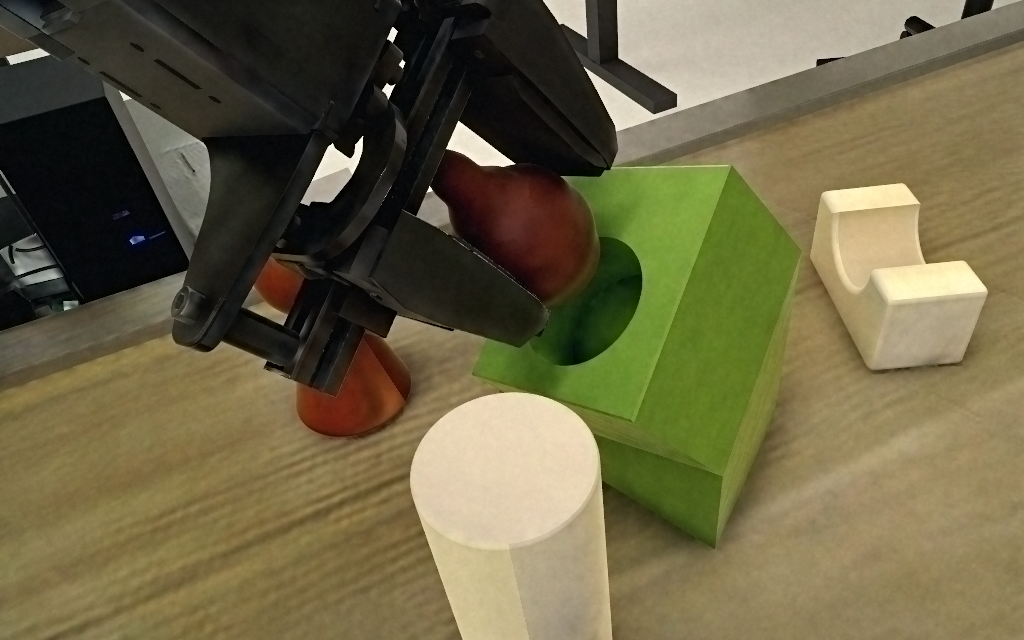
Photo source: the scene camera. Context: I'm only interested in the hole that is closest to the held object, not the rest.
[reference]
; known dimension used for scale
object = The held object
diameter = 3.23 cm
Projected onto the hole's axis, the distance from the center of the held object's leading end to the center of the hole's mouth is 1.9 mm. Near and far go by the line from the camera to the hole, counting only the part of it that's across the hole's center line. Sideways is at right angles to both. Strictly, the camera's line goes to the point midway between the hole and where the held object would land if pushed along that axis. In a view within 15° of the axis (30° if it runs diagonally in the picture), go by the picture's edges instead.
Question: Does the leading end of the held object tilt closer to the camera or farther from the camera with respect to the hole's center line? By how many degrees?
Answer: farther, 5°
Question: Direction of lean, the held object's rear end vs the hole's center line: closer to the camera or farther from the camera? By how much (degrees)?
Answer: closer, 5°
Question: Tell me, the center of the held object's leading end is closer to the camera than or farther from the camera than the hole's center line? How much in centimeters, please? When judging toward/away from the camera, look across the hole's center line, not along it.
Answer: farther, 1.29 cm
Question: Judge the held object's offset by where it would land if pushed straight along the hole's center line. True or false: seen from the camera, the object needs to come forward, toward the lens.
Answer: True
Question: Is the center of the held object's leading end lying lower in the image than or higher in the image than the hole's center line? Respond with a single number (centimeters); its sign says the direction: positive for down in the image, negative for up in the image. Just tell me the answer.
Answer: -0.33
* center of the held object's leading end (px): [554, 262]
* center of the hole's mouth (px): [580, 299]
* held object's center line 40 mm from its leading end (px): [451, 175]
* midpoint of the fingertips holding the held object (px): [542, 241]
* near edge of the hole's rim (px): [623, 332]
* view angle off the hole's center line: 45°
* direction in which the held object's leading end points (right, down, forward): [0.57, 0.39, 0.73]
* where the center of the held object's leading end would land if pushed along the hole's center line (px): [559, 266]
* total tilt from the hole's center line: 6°
